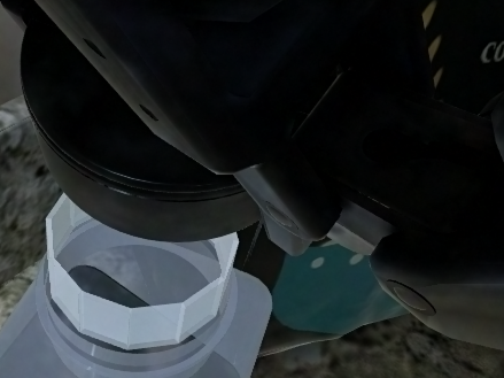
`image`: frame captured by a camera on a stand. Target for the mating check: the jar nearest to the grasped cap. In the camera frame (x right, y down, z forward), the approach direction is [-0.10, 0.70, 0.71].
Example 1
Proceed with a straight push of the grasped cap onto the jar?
No. Tilt the grasped cap's tail end 3.2 degrees right and 16.2 degrees farther from the camera, pivoting on its bottom. Move the grasped cap 5.0 mm left and 3.1 mm farther from the camera. Then slide it straight on.
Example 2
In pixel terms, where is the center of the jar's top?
(142, 229)
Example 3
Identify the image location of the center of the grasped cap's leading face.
(177, 117)
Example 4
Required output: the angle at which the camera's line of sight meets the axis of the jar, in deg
39.6 degrees
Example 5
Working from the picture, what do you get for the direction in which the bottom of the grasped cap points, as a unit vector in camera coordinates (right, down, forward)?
[-0.03, 0.48, 0.88]
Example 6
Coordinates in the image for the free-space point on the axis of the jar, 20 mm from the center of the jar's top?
(147, 171)
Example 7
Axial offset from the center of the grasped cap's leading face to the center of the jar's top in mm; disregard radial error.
38.8 mm
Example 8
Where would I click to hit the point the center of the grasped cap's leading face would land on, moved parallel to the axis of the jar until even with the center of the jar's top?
(162, 241)
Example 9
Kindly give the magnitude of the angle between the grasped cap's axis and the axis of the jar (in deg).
16.5 degrees
